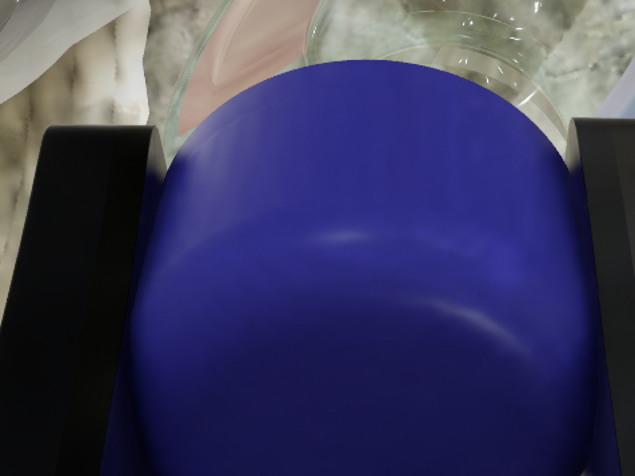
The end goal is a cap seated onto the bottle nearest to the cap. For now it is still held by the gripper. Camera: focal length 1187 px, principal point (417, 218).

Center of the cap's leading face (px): (370, 244)
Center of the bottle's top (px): (429, 220)
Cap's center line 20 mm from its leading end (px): (364, 447)
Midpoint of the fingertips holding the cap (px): (370, 204)
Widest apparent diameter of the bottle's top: 313 px
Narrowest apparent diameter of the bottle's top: 299 px
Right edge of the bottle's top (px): (588, 223)
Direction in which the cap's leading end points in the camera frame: [-0.01, -0.59, 0.81]
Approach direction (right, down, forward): [0.07, -0.24, 0.97]

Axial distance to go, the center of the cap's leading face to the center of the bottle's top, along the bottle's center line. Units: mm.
Can't tell exactly when looking along the axis: about 0 to 11 mm. A side view would help.
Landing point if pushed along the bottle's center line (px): (383, 213)

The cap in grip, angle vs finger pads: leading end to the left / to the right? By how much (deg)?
0°

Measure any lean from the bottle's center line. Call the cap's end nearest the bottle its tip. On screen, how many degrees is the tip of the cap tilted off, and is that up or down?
22°, up

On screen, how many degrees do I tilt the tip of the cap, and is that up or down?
22°, down

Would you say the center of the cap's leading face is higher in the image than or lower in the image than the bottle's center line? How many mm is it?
Higher, 0.5 mm
